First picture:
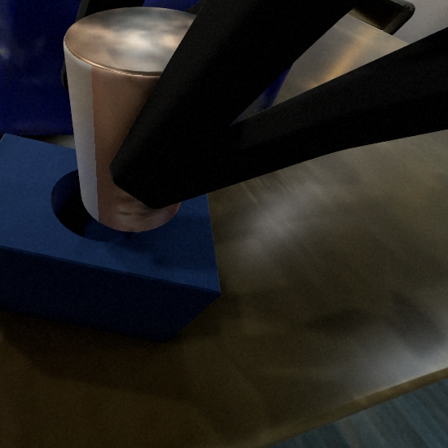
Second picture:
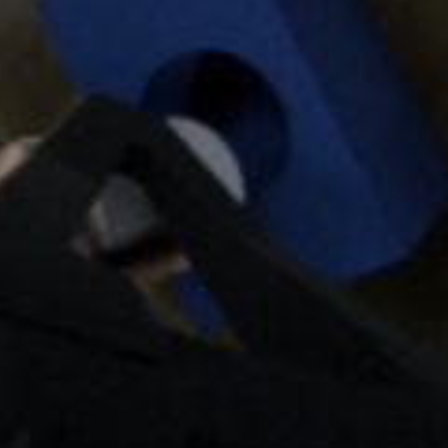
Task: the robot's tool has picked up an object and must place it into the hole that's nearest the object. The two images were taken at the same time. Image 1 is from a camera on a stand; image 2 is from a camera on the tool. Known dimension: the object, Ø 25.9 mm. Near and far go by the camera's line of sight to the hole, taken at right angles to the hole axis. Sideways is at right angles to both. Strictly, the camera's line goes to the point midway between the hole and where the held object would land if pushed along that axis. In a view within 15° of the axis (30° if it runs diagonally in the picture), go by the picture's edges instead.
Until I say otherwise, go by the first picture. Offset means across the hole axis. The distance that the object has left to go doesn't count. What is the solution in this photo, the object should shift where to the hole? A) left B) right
A
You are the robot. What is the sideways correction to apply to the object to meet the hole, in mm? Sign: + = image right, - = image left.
-7.2 mm
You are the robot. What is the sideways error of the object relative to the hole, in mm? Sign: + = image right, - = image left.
+7.2 mm
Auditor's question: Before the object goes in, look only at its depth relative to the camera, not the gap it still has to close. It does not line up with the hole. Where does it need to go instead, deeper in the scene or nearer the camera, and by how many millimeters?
Deeper in the scene, 4.2 mm
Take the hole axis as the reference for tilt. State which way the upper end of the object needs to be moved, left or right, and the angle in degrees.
Right, 9 degrees
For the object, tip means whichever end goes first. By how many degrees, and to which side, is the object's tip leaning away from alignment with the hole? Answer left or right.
9 degrees, right
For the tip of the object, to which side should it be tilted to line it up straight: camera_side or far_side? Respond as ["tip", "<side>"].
["tip", "camera_side"]
